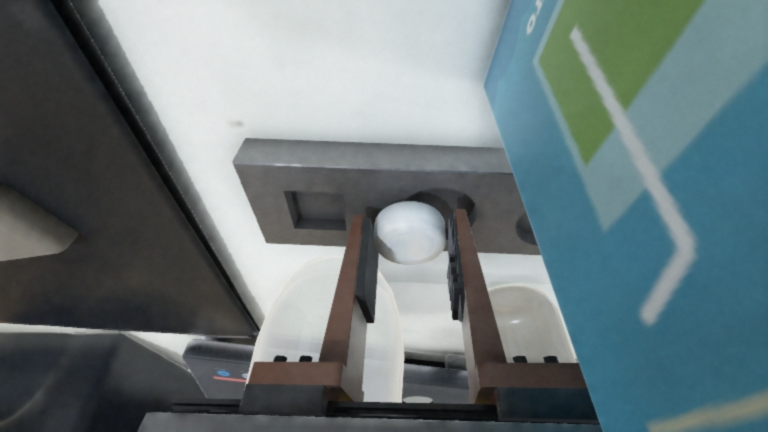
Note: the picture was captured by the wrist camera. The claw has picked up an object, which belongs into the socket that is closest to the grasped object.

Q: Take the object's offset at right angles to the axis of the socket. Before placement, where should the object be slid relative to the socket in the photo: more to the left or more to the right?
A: It should be slid more to the right.
